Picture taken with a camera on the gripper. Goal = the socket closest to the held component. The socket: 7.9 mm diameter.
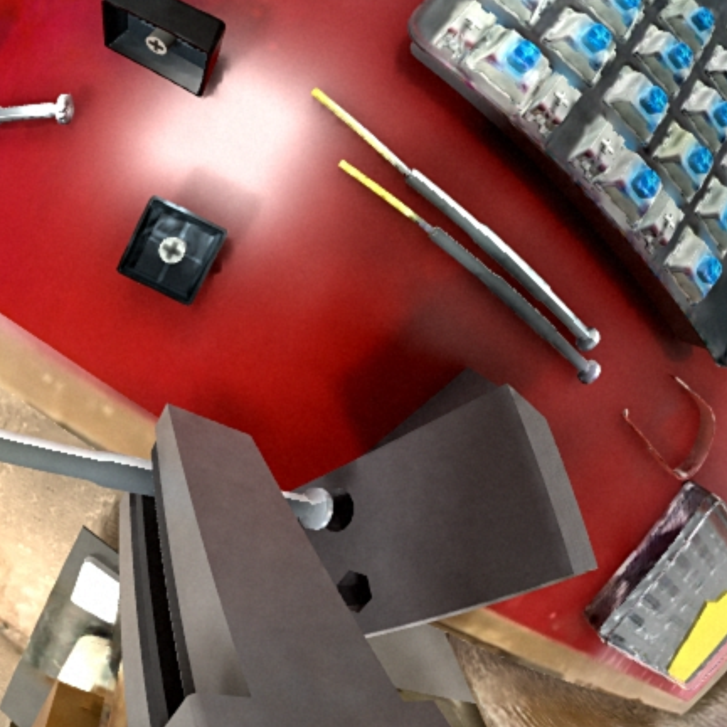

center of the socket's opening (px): (336, 510)
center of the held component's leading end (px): (319, 509)
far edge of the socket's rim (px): (319, 507)
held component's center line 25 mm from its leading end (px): (194, 486)
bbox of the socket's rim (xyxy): [319, 488, 353, 532]
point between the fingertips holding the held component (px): (184, 474)
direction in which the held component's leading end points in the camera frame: [0.71, 0.23, 0.66]
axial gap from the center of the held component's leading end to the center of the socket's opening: 4.0 mm
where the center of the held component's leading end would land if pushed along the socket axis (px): (334, 511)
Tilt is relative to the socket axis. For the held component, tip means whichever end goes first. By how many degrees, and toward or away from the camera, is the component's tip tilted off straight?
5 degrees, toward the camera.
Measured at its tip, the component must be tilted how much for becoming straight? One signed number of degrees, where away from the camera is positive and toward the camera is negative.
+5°
